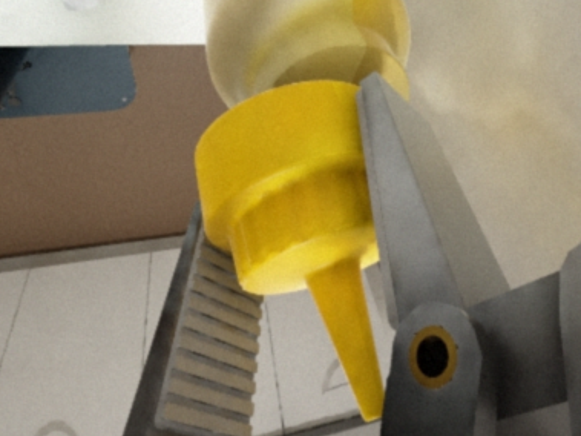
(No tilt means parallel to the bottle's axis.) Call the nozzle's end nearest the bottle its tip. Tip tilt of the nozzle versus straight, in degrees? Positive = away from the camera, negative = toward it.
-15°

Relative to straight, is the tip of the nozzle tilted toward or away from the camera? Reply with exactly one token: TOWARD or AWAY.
TOWARD

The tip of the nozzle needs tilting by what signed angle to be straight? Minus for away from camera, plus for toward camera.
-15°

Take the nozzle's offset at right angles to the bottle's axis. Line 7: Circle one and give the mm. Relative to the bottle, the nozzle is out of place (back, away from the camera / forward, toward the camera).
Forward, toward the camera, 7.3 mm

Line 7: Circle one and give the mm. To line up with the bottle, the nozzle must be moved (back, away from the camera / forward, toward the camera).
Back, away from the camera, 7.3 mm

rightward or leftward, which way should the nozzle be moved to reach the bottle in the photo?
rightward
